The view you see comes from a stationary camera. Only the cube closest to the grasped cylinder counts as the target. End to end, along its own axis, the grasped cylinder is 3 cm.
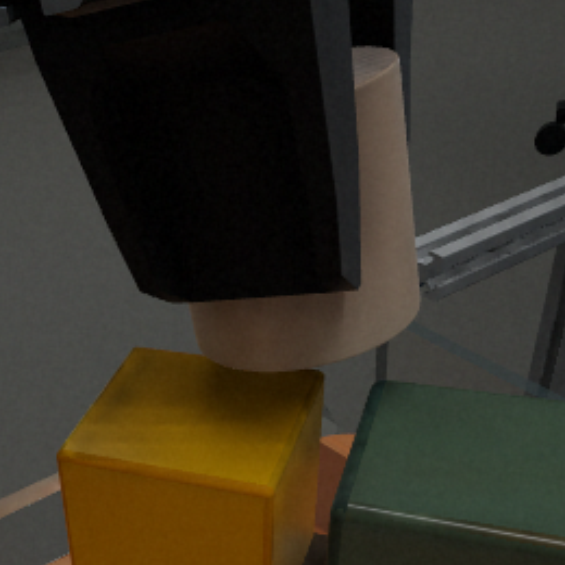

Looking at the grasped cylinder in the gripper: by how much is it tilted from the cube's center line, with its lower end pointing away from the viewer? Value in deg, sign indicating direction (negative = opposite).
-4
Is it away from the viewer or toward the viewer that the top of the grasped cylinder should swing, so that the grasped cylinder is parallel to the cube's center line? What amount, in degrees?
4 degrees toward
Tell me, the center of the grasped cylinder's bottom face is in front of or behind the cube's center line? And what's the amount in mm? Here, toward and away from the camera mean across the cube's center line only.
11.1 mm behind
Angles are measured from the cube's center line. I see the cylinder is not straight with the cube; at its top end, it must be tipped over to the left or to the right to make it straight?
It must be tipped to the right.
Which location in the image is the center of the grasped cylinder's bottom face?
(304, 320)
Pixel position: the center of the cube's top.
(194, 407)
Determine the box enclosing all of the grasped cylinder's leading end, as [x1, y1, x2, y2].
[197, 273, 420, 373]
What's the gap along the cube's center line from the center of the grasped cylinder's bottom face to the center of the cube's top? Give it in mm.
6.4 mm
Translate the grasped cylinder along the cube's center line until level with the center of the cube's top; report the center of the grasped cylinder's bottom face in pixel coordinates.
(302, 362)
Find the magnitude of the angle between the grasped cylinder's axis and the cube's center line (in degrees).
11
